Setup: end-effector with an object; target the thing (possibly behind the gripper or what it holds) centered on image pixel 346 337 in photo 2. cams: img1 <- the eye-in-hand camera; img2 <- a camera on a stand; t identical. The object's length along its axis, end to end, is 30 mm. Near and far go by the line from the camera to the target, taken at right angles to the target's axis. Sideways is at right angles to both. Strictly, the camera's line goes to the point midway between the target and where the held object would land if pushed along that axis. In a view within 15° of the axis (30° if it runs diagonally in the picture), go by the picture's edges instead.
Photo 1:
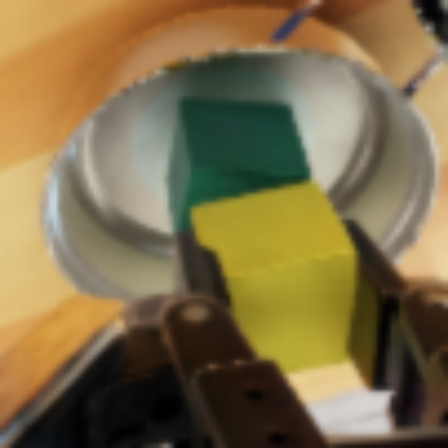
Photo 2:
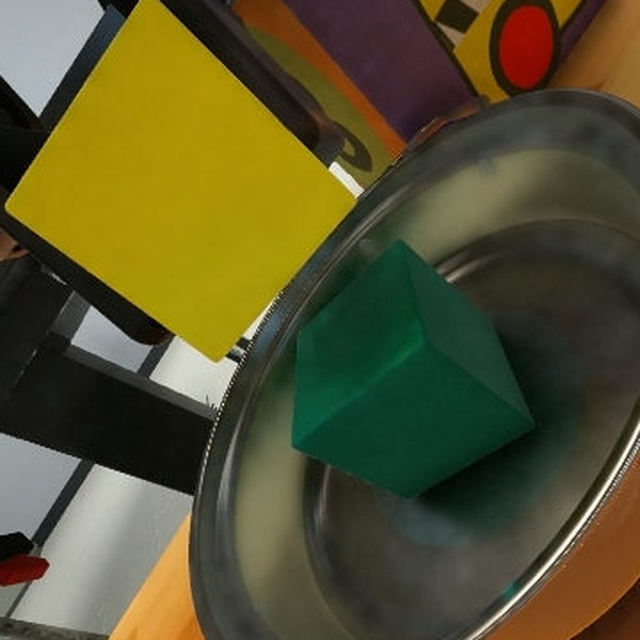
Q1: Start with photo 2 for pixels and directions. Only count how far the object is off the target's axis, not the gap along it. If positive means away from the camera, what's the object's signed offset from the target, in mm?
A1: +2.7 mm
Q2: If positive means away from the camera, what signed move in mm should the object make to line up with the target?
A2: -2.7 mm
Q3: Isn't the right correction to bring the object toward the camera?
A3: Yes
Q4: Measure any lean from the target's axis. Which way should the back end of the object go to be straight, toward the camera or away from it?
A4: Toward the camera, by 12°.
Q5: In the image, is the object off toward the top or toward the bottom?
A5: Top
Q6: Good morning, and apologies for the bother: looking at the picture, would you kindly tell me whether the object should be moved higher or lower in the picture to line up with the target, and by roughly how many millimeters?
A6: Lower, by 3.9 mm
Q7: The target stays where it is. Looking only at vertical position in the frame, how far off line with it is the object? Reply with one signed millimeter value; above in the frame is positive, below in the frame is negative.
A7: +3.9 mm
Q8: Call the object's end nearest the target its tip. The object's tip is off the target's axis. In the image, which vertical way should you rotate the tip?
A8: Up
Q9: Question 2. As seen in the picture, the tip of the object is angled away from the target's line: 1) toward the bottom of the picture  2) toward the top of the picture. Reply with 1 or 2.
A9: 1
